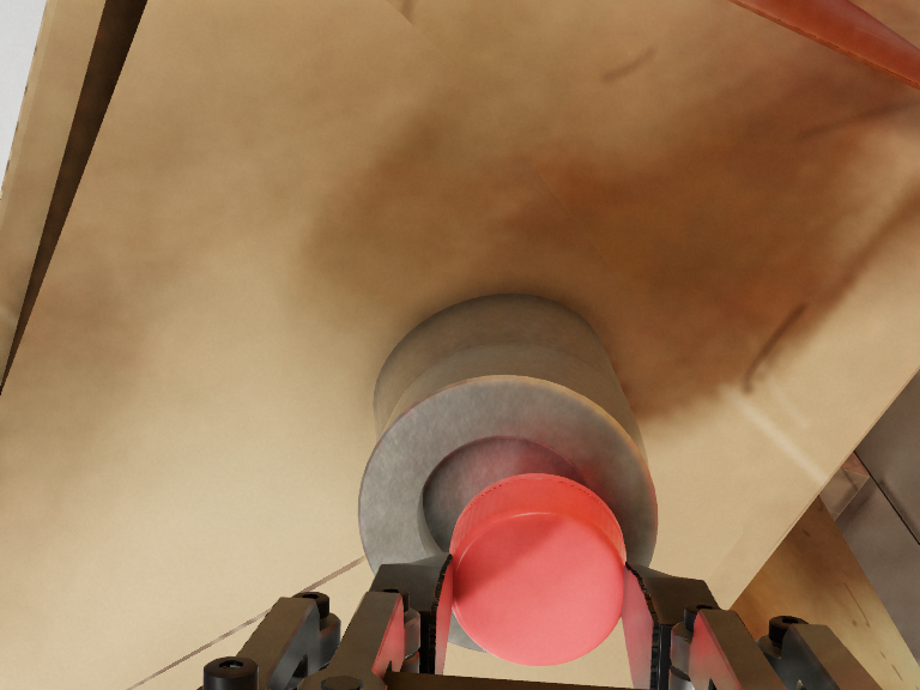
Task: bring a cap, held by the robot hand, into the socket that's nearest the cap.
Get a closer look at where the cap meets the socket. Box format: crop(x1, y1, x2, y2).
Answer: crop(370, 270, 790, 690)
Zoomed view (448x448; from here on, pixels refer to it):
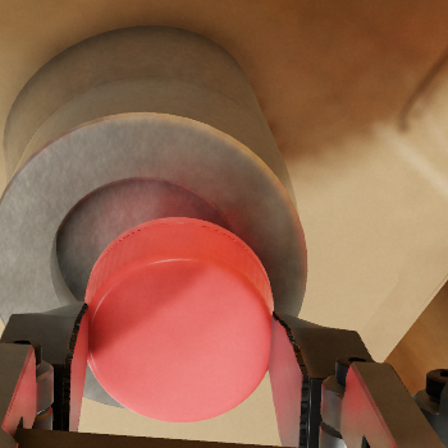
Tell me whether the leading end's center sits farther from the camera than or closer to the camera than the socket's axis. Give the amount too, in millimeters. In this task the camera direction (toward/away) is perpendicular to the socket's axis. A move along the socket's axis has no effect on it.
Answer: Farther, 4.7 mm
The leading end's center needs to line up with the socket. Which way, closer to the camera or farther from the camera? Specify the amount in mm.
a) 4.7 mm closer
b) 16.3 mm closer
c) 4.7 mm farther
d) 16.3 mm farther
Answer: a
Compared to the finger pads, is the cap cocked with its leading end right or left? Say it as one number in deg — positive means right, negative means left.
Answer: 1
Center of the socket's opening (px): x=145, y=267
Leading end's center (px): x=178, y=301
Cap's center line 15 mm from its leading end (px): x=178, y=336
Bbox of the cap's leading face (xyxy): [86, 216, 271, 383]
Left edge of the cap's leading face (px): x=86, y=293
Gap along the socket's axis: 5.7 mm
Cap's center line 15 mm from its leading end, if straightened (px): x=177, y=333
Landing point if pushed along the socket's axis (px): x=179, y=290
